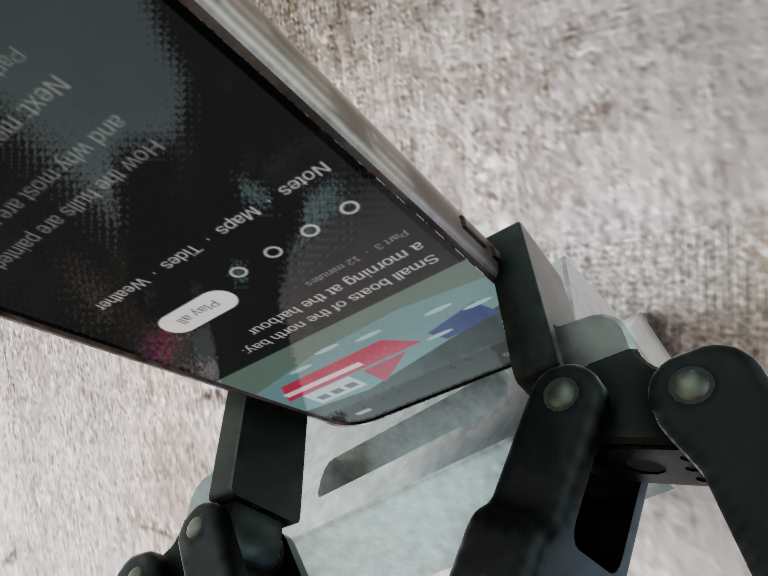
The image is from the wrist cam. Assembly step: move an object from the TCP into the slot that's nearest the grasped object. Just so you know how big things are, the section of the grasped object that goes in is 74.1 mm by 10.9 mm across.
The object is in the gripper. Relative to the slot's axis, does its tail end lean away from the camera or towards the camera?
towards

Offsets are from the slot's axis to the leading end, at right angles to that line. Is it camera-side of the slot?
Yes.

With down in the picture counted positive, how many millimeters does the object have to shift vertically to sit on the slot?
22.0 mm

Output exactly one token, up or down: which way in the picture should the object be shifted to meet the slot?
down

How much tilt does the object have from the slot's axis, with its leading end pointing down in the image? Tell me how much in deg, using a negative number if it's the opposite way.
-9

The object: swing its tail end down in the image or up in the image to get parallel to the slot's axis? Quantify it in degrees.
up, 9°
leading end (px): [450, 377]
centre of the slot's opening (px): [404, 436]
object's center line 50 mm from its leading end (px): [344, 318]
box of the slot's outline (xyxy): [315, 363, 509, 499]
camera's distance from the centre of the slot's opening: 18.7 cm
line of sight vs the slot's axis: 60°
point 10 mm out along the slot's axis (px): [381, 417]
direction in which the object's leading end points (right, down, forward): [0.56, 0.37, 0.74]
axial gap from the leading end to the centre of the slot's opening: 7.8 mm
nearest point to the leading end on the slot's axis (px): [386, 421]
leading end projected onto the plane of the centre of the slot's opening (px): [467, 393]
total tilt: 30°
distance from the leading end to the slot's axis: 24.9 mm
